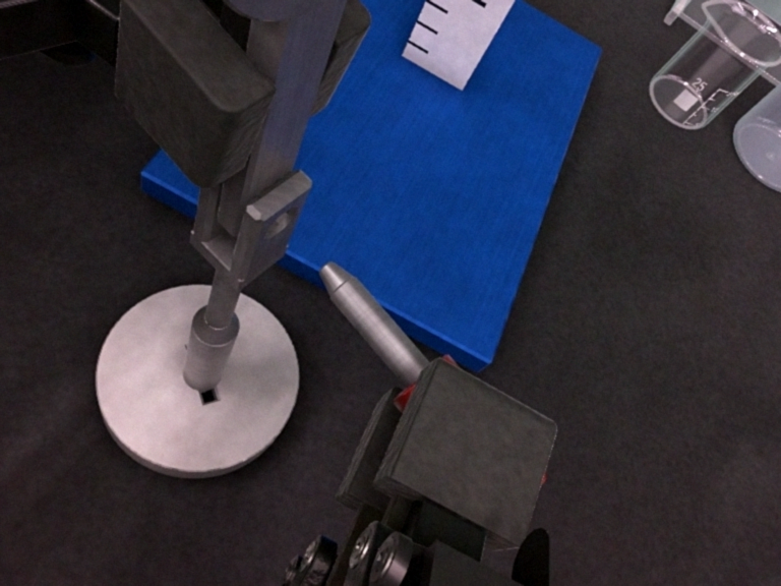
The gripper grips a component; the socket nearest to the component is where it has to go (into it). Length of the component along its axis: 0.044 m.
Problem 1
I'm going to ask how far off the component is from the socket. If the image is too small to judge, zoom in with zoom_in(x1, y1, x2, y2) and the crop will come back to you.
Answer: zoom_in(150, 120, 420, 390)
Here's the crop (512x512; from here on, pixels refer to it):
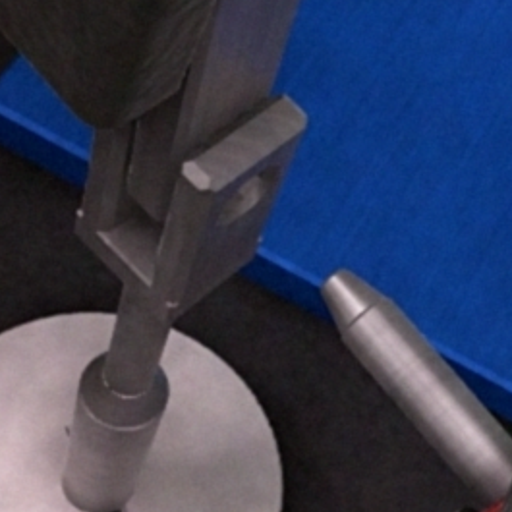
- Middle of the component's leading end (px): (330, 277)
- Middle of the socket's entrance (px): (247, 194)
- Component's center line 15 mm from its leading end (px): (454, 422)
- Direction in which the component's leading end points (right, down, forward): [-0.65, -0.75, 0.10]
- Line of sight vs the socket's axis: 75°
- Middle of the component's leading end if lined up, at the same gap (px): (338, 288)
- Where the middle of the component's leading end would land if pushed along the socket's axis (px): (233, 178)
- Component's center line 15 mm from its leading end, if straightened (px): (464, 414)
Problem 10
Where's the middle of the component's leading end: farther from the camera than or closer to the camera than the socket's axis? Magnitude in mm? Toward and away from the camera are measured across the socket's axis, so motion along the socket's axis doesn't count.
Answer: 6.7 mm closer
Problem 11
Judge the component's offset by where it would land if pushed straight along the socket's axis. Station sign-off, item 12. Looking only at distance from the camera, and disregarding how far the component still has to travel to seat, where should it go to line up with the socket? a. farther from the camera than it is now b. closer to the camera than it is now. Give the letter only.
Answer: a
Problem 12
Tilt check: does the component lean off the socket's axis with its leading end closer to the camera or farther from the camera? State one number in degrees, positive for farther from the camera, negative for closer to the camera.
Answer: +2
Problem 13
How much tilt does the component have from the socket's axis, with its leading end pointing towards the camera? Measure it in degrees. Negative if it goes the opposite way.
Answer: -2
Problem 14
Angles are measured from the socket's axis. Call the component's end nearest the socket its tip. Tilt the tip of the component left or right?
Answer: Left
